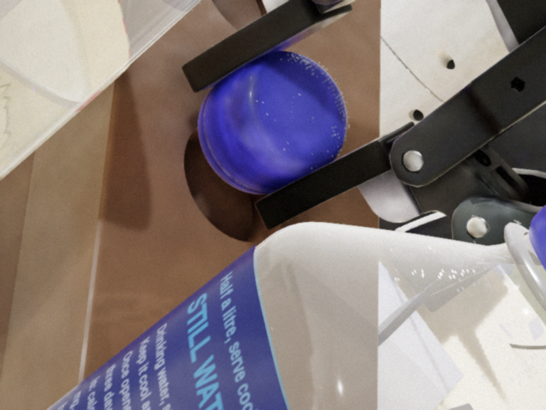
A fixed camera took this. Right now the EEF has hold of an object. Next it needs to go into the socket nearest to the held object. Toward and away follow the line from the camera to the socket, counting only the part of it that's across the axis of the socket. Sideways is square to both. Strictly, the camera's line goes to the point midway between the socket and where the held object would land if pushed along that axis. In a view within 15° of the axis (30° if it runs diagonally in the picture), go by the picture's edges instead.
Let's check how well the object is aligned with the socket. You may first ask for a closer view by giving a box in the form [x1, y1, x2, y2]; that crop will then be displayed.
[80, 0, 410, 330]
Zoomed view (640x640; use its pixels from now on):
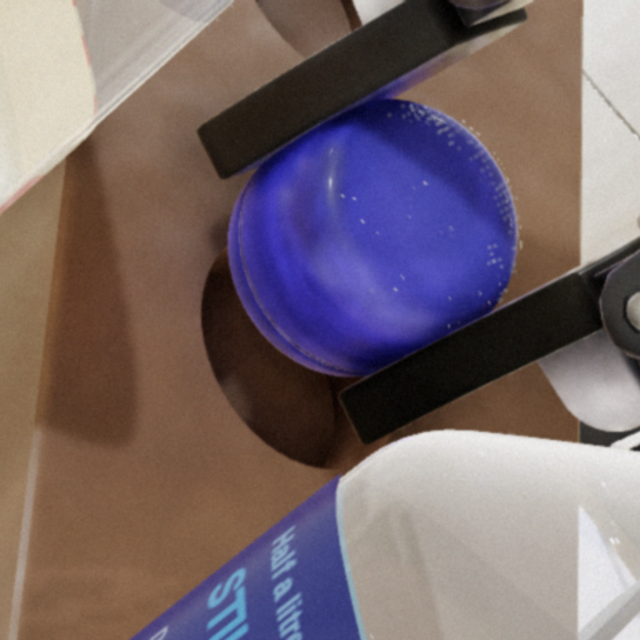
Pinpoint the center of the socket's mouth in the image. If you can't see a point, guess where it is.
(305, 349)
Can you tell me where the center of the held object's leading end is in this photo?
(325, 267)
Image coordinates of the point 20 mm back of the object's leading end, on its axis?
(413, 215)
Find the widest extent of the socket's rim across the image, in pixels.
259 px
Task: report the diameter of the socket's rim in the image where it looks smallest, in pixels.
180 px
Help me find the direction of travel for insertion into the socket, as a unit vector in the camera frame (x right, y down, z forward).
[-0.64, 0.34, 0.69]
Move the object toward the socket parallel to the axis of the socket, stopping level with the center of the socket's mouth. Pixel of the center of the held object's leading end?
(283, 292)
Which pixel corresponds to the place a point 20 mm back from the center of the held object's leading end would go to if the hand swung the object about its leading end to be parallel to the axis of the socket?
(431, 203)
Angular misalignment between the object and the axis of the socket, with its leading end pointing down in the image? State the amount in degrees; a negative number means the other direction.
-1
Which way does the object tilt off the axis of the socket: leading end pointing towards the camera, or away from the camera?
Away
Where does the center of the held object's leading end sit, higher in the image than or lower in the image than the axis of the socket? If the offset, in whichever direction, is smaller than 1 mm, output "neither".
Higher
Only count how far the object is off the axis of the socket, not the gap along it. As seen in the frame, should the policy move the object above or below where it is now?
Below
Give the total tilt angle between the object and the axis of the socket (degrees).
10°
